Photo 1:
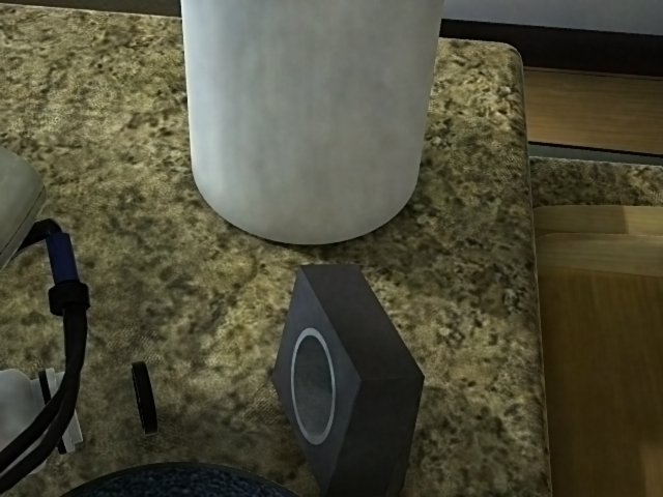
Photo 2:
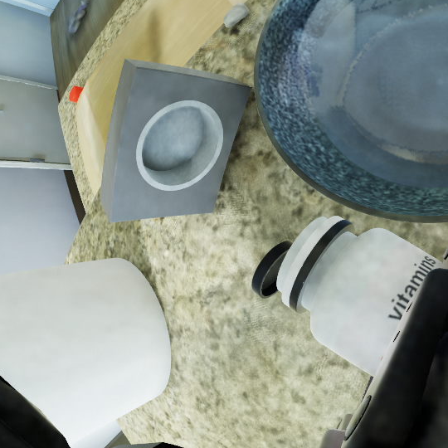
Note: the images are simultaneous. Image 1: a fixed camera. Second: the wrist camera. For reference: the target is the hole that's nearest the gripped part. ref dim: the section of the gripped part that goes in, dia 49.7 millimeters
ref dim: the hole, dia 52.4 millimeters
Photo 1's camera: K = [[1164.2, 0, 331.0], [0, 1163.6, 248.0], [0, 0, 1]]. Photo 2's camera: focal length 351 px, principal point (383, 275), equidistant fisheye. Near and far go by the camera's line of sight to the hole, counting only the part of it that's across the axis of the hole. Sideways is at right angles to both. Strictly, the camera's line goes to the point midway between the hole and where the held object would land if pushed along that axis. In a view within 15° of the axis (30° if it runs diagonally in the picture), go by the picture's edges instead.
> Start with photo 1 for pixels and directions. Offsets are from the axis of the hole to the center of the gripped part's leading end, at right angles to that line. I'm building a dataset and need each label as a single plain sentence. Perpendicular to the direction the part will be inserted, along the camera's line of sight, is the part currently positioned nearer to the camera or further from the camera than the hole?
It is positioned nearer to the camera.

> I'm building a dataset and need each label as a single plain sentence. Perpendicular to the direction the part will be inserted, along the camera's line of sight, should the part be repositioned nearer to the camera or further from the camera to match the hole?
It should be repositioned further from the camera.

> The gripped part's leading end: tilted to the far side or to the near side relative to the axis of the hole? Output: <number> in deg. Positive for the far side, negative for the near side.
-12

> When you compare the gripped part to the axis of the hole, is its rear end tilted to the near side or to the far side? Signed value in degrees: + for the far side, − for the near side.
12

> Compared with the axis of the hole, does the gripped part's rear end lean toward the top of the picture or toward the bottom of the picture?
down

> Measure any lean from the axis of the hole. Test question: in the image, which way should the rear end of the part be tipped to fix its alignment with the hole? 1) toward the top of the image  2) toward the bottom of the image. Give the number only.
1

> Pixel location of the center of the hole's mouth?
(312, 385)

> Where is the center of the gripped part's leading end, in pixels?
(73, 406)

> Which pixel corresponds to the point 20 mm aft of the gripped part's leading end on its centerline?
(31, 418)

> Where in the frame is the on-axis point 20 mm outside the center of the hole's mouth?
(275, 388)

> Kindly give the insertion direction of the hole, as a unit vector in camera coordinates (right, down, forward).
[0.92, -0.01, 0.39]

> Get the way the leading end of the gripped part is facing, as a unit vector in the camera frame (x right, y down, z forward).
[0.94, -0.25, 0.22]

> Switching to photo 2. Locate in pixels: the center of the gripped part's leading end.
(303, 254)

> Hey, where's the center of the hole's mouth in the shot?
(181, 147)

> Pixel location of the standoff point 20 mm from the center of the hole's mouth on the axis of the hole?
(193, 159)

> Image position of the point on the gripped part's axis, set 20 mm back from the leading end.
(345, 281)

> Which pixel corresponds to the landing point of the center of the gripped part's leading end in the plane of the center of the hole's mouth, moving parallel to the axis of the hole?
(183, 143)

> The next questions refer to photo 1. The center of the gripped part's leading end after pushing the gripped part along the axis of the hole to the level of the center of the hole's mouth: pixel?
(313, 390)
